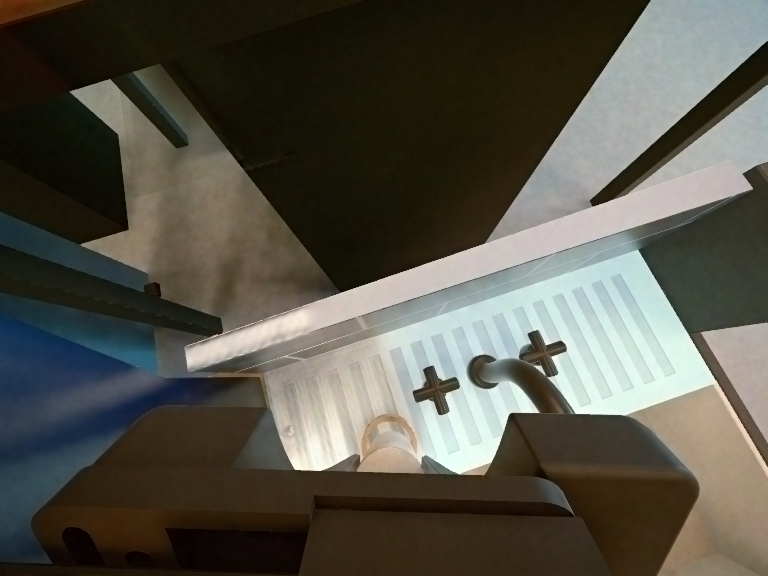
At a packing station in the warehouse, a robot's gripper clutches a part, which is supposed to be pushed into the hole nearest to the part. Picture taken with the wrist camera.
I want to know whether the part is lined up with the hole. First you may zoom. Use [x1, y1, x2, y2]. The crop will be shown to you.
[340, 390, 480, 530]
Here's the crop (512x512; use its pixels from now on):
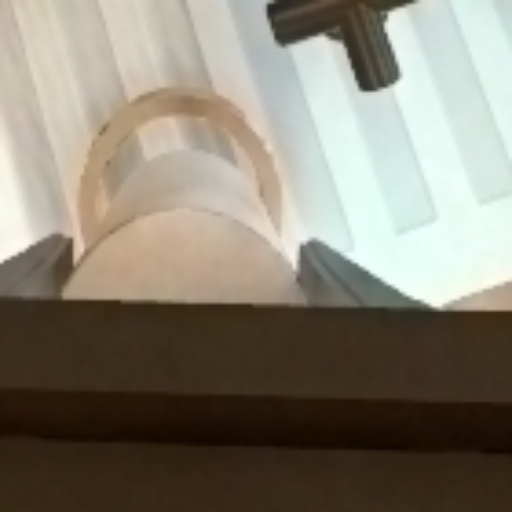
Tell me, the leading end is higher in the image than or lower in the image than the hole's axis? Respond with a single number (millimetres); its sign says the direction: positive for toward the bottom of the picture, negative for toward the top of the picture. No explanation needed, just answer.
+1.3
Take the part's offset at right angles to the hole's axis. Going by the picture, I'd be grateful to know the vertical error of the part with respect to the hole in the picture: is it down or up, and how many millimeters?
Down, 1.3 mm
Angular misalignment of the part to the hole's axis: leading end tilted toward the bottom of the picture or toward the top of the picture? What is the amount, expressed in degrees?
Down, 5°
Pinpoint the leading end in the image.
[187, 240]
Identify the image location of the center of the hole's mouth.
[180, 204]
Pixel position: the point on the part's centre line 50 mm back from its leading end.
[186, 293]
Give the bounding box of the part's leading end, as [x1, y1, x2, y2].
[104, 149, 270, 335]
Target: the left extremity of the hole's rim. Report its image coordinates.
[97, 204]
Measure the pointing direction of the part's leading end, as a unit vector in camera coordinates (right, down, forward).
[0.02, 0.35, 0.94]
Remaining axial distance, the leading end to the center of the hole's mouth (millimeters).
Can't tell exactly from nearly end-on: probably 5 to 31 mm. A look from the side would settle it.
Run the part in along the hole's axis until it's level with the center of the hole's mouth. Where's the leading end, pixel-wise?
[188, 211]
